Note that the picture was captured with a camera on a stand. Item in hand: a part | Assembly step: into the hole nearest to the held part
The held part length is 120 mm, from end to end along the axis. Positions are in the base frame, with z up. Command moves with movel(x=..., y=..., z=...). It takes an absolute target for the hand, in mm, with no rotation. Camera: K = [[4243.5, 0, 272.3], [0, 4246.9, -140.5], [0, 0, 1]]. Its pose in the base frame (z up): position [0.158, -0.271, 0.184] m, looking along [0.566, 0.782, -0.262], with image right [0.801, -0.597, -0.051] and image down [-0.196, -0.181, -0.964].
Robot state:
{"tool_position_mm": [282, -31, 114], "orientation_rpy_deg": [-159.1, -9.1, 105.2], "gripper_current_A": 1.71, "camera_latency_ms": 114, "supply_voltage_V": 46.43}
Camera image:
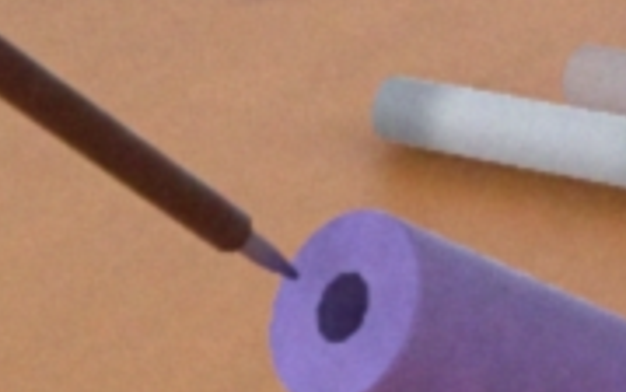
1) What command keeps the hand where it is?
movel(x=282, y=-31, z=114)
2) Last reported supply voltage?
46.43 V
